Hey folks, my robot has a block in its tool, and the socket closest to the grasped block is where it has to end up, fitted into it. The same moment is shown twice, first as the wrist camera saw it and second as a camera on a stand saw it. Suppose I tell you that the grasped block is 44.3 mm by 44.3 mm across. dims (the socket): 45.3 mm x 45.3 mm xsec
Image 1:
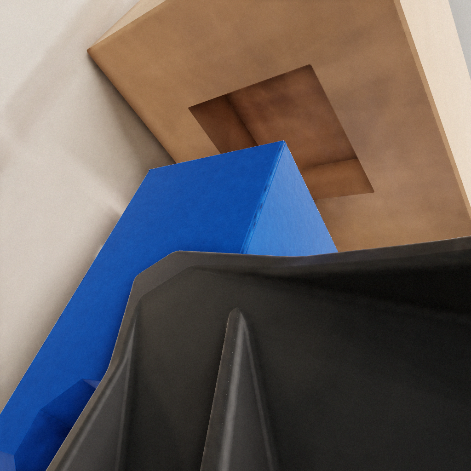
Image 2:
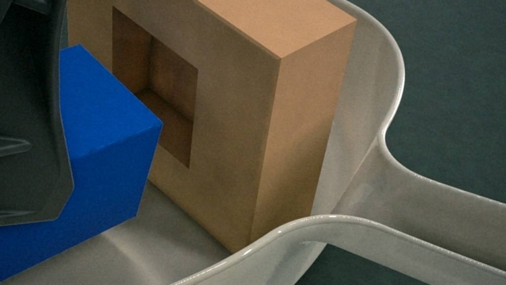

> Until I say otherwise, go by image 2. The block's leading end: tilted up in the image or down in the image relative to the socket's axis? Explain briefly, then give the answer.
Leading end at [108, 131]
10 mm back along its center line: [84, 140]
If it were straight, that would be at [84, 143]
The difference has a component of 2.3 px up in the image
At about 3.01 px/mm, that's 2.3 / 3.01 = 0.8 mm
Its rear end leans asin(0.8 / 10) = 5° that way, so its leading end points down in the image
=> Down
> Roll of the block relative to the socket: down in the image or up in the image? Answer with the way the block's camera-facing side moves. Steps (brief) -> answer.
Across its leading end, its midline runs from [70, 93] to [149, 172]
Matched to the socket, that would run from [69, 98] to [150, 167]
So it's rolled about 6° down in the image
=> Down
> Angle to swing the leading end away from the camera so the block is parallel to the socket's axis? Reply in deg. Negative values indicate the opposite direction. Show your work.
If it were straight, the block would be seen about 63° from end-on
It's seen about 57° from end-on
Its rear end leans 63 - 57 = 6° closer to the camera, so its leading end points farther from the camera
=> -6
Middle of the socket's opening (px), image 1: [279, 149]
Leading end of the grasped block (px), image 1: [245, 212]
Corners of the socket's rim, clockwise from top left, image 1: [187, 107], [310, 63], [375, 192], [258, 206]
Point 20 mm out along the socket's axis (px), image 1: [254, 194]
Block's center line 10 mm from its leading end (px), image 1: [235, 237]
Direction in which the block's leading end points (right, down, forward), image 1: [0.29, -0.75, 0.59]
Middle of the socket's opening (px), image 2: [151, 88]
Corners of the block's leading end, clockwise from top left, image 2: [79, 43], [163, 122], [136, 217], [61, 139]
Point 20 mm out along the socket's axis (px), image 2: [105, 110]
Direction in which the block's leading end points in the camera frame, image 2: [0.67, -0.32, 0.67]
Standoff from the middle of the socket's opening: 22.2 mm
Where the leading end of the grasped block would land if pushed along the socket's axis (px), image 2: [158, 106]
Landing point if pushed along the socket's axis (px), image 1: [272, 162]
